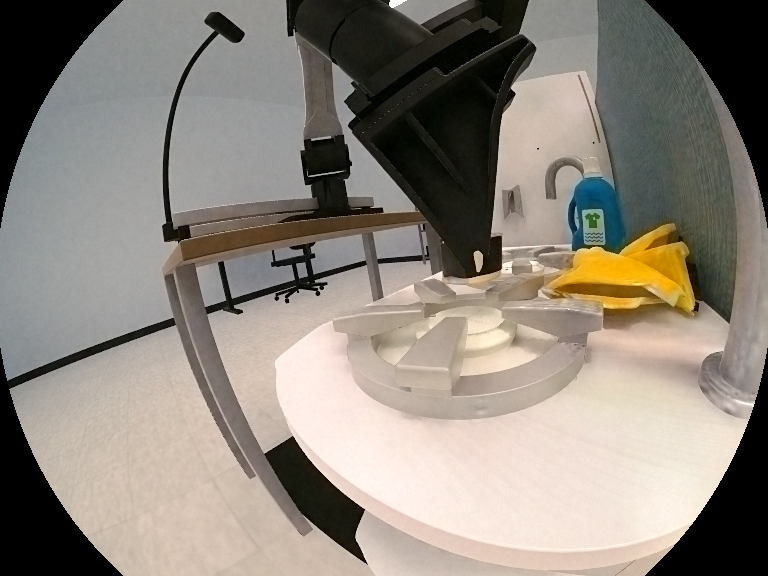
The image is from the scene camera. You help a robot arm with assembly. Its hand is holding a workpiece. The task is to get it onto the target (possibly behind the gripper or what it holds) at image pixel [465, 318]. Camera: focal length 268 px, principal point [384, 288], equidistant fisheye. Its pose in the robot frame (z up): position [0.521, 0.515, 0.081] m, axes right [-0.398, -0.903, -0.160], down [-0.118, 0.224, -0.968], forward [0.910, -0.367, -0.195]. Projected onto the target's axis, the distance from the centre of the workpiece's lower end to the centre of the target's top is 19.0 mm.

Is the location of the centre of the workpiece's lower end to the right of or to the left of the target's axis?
Right
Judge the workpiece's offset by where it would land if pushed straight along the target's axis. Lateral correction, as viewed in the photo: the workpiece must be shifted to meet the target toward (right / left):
Left
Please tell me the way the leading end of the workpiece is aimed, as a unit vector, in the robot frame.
[-0.03, -0.01, -1.00]
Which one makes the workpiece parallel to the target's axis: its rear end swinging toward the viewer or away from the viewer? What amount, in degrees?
Toward, 1°
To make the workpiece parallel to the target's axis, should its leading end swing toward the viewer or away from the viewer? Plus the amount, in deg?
Away, 1°
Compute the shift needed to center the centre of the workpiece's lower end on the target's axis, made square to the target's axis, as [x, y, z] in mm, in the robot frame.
[-3.3, 9.5, 0.0]
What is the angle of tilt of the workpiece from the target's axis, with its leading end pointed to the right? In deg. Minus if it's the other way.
1
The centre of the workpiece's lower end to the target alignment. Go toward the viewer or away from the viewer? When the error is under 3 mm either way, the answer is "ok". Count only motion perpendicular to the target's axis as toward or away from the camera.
Toward
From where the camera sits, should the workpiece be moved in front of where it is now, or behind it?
in front
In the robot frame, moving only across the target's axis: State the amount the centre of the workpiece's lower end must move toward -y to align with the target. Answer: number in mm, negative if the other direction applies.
-9.5
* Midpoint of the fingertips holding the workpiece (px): [475, 263]
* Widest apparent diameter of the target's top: 79 px
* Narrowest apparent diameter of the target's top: 28 px
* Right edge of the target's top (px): [505, 314]
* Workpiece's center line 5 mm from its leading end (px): [470, 270]
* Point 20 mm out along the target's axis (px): [462, 281]
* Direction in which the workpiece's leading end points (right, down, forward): [0.18, 0.97, 0.17]
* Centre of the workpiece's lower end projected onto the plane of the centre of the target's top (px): [474, 312]
